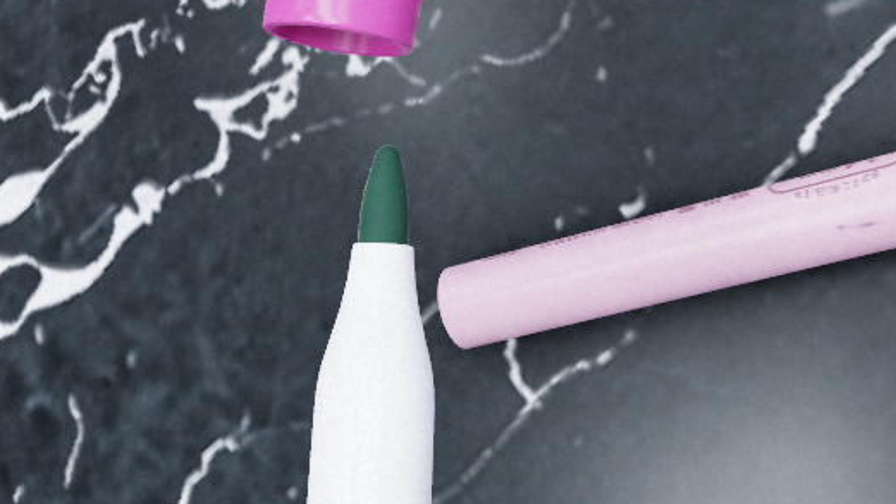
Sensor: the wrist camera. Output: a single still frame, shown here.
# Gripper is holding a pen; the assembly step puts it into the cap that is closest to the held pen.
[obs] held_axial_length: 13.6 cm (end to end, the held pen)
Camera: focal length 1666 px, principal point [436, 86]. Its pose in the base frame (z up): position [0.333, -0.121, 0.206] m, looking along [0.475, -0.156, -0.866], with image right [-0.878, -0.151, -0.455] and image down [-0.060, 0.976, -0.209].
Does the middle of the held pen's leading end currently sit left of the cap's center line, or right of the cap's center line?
Right
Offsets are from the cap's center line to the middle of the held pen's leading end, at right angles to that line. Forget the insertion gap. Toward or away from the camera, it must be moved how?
Away from the camera
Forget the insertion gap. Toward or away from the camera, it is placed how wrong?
Too much toward the camera
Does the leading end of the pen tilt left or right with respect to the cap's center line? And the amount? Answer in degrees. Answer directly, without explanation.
Left, 5 deg
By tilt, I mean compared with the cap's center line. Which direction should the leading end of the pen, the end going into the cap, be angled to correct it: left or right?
right
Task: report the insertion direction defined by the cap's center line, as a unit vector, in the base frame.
[0.00, -1.00, 0.01]
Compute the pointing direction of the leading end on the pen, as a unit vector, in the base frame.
[0.09, -0.99, 0.05]
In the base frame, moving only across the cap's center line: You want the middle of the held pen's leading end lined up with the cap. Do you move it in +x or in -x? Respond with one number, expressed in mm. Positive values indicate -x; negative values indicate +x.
-5.4
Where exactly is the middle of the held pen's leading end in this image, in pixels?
[388, 145]
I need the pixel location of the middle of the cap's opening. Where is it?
[337, 40]
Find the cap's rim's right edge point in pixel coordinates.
[402, 50]
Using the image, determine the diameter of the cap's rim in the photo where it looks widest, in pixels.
131 px
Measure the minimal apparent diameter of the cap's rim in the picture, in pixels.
21 px
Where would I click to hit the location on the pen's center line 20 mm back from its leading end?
[372, 443]
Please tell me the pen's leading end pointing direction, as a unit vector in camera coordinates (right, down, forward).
[0.05, -0.99, 0.16]
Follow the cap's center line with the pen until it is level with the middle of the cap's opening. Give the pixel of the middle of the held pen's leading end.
[404, 43]
